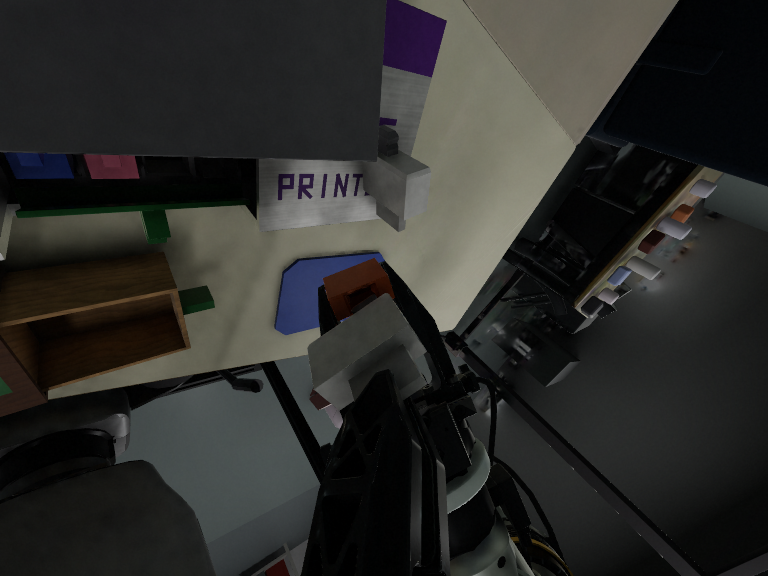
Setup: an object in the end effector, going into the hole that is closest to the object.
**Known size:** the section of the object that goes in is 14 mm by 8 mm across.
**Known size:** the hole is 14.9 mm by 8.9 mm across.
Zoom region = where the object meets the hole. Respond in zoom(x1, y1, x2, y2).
zoom(300, 270, 410, 380)
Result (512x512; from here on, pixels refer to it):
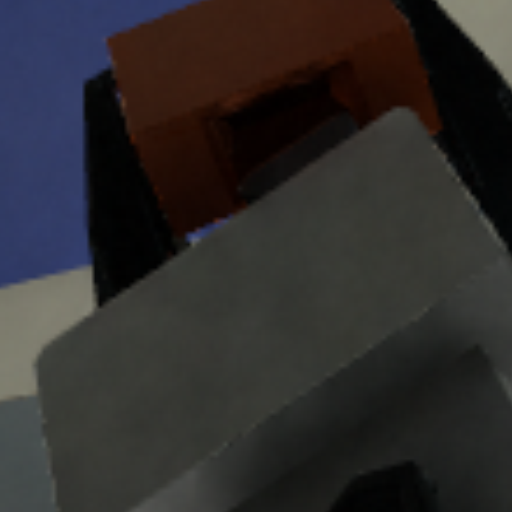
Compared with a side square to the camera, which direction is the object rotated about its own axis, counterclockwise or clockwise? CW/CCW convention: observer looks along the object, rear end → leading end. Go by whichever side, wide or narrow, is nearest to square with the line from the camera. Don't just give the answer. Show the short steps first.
Across its leading end, its midline runs from (255, 190) to (350, 126)
Square to the camera, that would run from (251, 184) to (354, 132)
So it's rolled about 10° counterclockwise
Answer: counterclockwise
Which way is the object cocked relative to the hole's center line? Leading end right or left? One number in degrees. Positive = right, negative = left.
-1
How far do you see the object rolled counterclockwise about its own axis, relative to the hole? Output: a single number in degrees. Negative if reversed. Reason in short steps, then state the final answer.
Across its leading end, its midline runs from (255, 190) to (350, 126)
Matched to the hole, that would run from (249, 181) to (356, 136)
So it's rolled about 14° counterclockwise
Answer: +14
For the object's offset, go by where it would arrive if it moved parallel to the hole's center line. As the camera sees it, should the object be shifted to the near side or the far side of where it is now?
the near side
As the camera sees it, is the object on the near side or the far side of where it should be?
the far side
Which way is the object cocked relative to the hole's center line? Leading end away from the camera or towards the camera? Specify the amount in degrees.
6° towards
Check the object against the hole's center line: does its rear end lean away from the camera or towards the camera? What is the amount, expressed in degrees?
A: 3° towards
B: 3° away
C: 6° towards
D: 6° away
D
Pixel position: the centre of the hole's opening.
(292, 132)
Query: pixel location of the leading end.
(303, 158)
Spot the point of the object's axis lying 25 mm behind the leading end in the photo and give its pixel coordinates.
(370, 295)
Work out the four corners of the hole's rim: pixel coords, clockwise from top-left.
(206, 121), (346, 65), (375, 143), (239, 199)
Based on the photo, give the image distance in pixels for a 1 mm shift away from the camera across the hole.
8.2
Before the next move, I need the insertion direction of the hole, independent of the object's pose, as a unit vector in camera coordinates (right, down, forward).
[-0.25, -0.39, 0.89]
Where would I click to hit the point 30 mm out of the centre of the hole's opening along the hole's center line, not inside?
(354, 272)
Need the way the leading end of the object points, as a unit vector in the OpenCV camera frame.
[-0.30, -0.47, 0.83]
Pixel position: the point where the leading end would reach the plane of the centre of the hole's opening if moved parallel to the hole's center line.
(299, 150)
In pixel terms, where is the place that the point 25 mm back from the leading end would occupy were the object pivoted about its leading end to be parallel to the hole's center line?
(355, 275)
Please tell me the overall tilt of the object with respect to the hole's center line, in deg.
7
